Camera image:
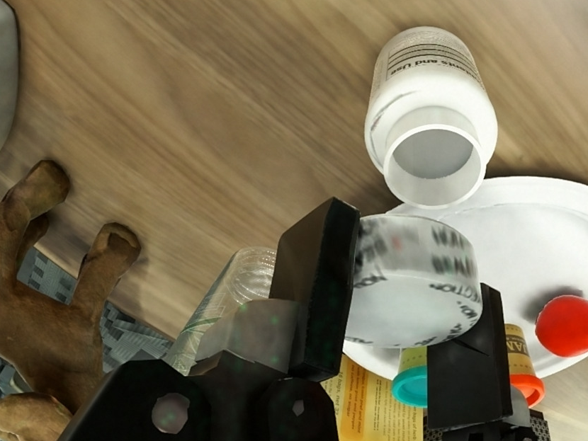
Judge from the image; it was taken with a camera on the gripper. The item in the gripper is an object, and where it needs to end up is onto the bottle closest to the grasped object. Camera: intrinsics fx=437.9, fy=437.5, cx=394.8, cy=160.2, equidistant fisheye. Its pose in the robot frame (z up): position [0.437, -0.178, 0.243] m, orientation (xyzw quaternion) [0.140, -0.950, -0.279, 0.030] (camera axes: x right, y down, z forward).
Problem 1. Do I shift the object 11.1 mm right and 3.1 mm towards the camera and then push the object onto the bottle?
Not yet. Swing the object's tail end 12 degrees towards the camera, pivoting on its leading end. Then make that move, and push it straight on.
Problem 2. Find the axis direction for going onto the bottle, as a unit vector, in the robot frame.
[0.00, 0.00, -1.00]
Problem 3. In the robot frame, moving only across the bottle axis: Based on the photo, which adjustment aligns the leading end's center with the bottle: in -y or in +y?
-y
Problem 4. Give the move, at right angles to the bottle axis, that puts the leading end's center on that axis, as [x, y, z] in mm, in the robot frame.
[-9.5, -6.6, 0.0]
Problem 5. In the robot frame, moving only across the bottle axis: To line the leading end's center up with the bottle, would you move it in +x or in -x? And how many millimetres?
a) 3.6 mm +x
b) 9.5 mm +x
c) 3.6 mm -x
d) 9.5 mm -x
d
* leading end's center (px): [396, 259]
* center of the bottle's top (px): [434, 169]
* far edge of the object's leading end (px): [400, 296]
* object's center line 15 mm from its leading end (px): [395, 314]
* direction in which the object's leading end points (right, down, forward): [0.01, -0.70, 0.72]
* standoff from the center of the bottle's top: 34.3 mm
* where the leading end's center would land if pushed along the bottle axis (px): [398, 179]
